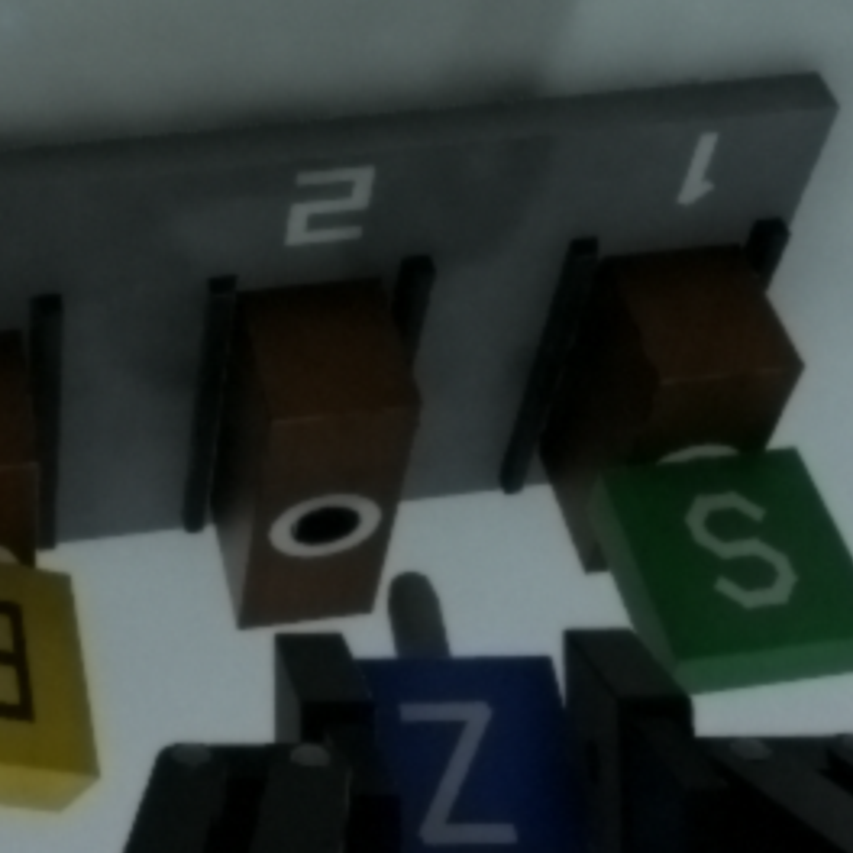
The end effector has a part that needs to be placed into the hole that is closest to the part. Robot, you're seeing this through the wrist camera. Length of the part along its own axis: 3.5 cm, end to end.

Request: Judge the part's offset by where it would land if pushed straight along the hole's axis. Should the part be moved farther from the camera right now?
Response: Yes
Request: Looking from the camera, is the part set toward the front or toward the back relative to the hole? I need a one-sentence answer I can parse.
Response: It is set toward the front.
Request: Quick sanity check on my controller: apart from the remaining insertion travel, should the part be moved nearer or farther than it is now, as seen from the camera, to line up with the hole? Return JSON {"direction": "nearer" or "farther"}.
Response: {"direction": "farther"}
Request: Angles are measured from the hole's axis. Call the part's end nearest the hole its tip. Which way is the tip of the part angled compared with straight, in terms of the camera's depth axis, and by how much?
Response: Away from the camera, 3°
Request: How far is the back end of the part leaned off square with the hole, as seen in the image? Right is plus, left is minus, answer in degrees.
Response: -6°
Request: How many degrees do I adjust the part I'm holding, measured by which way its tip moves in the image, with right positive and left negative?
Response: -6°
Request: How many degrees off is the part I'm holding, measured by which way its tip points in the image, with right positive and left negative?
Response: 6°
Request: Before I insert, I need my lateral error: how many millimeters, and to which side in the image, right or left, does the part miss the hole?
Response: 7.7 mm, right
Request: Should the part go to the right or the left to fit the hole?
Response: It should go to the left.
